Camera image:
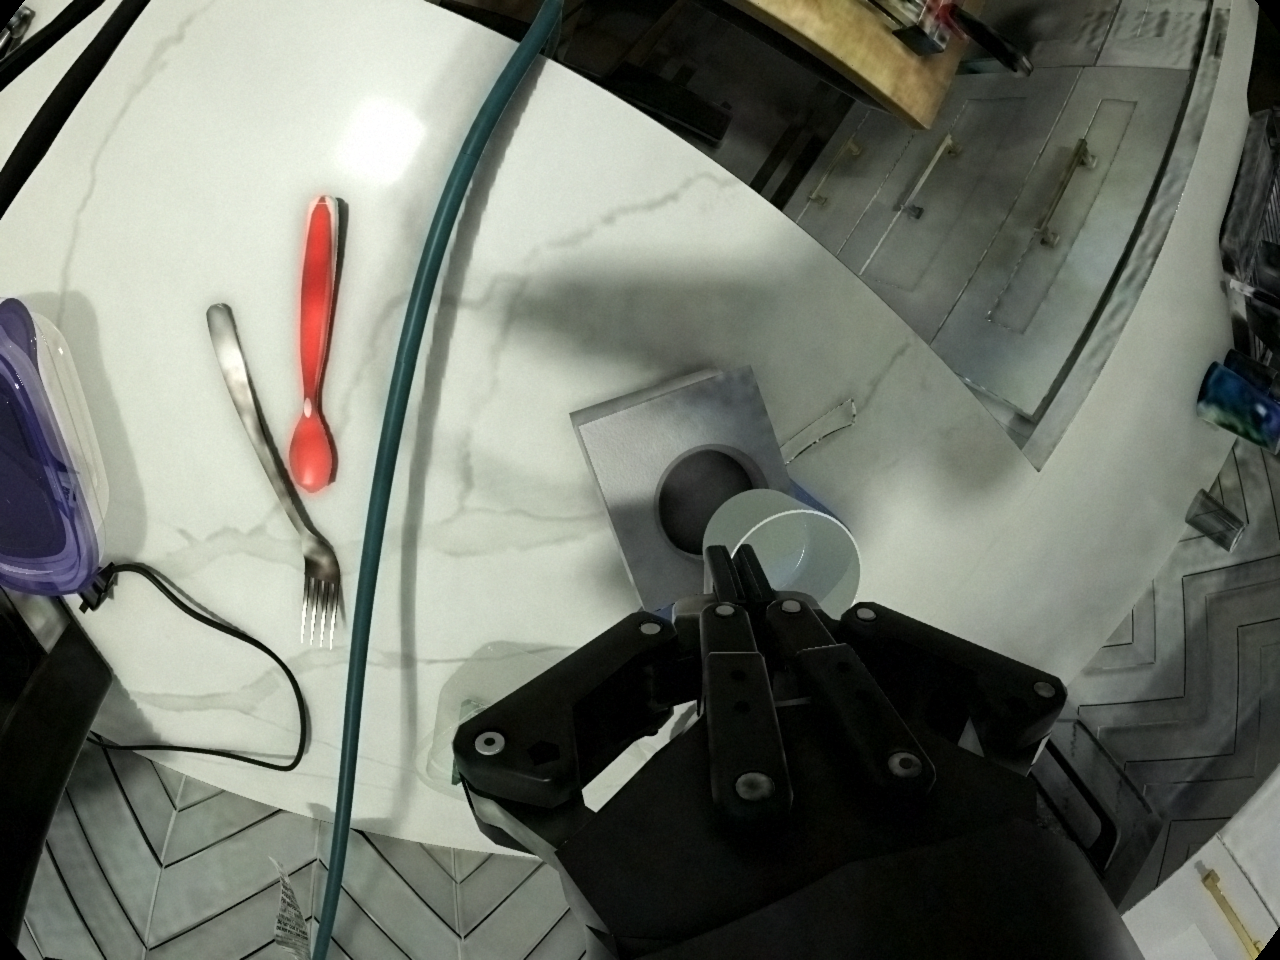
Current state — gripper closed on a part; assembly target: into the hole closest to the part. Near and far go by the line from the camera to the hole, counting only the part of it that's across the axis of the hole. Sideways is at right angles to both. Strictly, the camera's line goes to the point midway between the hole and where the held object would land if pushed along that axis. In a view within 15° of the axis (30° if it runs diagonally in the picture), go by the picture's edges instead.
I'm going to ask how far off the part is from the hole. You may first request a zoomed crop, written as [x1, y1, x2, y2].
[610, 390, 900, 680]
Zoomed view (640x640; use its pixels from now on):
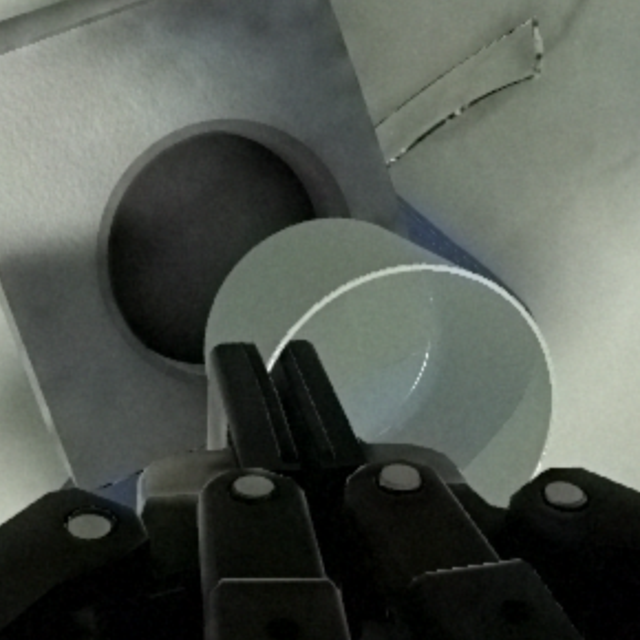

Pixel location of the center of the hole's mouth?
(229,254)

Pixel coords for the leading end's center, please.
(324,339)

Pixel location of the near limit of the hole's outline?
(115,211)

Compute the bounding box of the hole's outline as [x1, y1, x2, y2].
[107, 130, 345, 376]

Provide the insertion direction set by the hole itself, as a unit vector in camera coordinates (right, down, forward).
[-0.15, -0.04, 0.99]

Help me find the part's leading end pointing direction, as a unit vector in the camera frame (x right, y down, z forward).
[-0.05, -0.15, 0.99]

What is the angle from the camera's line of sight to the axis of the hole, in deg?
17

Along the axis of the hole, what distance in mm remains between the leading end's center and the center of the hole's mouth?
14 mm

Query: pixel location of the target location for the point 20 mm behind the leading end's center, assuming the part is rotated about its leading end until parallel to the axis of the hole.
(367,357)

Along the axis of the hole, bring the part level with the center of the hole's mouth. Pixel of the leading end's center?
(298,328)

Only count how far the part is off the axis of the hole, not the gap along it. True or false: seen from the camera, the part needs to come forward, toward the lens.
True

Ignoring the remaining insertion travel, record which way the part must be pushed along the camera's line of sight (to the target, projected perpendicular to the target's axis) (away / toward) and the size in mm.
Toward, 18 mm

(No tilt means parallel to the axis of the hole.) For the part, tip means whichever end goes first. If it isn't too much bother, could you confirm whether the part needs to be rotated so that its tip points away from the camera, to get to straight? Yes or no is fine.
No

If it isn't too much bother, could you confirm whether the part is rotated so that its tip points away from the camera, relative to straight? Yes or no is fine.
Yes
